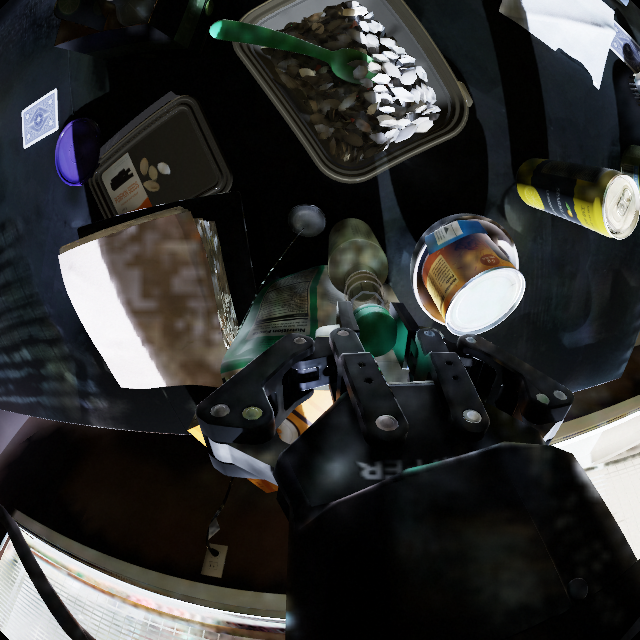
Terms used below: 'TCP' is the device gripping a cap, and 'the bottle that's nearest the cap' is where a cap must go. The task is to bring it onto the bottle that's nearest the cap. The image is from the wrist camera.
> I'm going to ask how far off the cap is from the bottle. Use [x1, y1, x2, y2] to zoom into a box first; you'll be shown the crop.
[310, 250, 410, 350]
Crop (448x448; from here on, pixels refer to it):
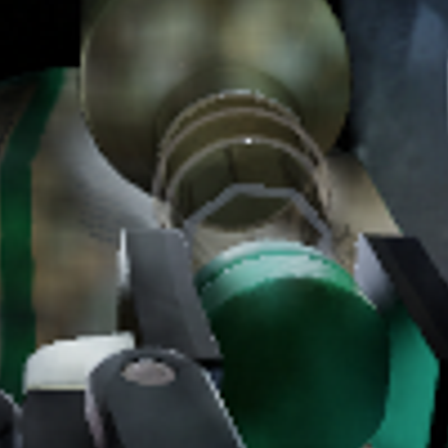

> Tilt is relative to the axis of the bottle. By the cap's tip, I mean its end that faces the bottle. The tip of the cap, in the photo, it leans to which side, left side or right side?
left

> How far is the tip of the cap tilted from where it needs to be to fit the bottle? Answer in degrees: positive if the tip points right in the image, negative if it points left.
-6°

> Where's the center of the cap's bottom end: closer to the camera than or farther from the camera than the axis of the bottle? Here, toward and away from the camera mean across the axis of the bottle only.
farther

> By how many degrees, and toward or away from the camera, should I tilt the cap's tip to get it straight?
10 degrees, toward the camera.

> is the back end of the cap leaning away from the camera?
no

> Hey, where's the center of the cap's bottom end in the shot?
[267, 335]

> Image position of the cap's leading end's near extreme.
[245, 242]

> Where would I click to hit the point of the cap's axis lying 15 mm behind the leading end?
[289, 376]

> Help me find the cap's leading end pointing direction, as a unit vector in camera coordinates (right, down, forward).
[-0.02, -0.30, 0.95]

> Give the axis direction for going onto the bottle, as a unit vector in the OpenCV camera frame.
[0.04, -0.49, 0.87]

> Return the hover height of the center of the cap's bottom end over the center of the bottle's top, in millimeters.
11.6 mm

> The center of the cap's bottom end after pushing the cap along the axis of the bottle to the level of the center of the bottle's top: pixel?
[258, 291]
